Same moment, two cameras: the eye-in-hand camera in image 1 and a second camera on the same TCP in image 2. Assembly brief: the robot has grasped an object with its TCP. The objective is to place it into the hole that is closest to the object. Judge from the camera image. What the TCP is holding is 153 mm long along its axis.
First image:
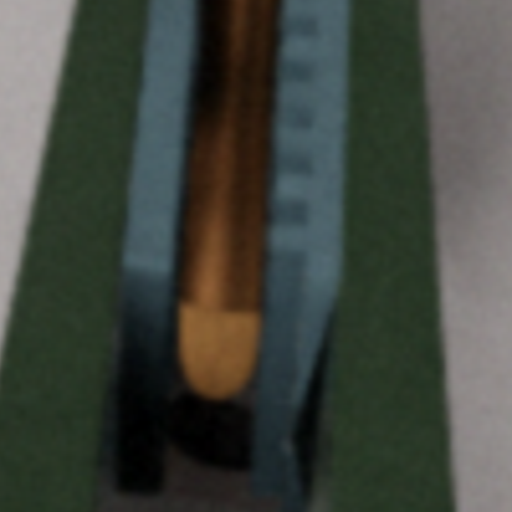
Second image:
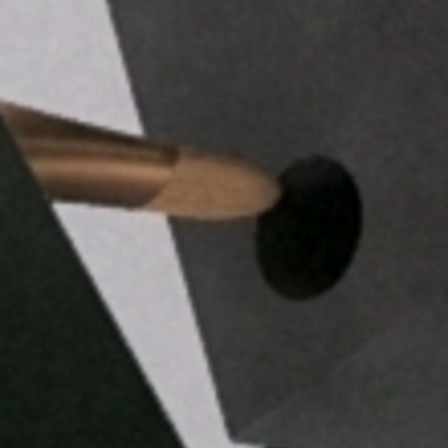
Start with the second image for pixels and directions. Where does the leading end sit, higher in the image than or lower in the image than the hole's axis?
Higher

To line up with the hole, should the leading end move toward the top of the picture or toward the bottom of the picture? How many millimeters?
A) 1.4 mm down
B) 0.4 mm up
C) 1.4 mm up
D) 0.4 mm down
A

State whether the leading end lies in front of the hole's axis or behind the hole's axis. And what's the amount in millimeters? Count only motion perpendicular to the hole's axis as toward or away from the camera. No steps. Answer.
2.0 mm behind

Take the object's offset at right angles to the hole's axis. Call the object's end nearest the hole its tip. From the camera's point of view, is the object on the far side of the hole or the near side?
The far side

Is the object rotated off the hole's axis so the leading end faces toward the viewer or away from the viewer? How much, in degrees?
15° toward

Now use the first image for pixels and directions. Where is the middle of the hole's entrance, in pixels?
(217,431)

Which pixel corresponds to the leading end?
(214,399)

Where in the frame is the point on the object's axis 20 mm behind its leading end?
(233,169)

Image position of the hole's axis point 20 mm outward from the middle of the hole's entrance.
(292,230)

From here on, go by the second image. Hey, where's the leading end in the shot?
(276,198)

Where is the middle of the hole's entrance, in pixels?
(307,228)

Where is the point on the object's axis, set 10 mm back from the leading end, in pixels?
(132,173)

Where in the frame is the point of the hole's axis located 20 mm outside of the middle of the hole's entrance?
(57,184)

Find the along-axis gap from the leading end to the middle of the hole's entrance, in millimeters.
1.2

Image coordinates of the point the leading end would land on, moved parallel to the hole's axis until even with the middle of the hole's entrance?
(290,201)

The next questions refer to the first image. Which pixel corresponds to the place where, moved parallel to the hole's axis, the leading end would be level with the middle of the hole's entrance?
(210,411)

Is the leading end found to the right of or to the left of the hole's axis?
Left
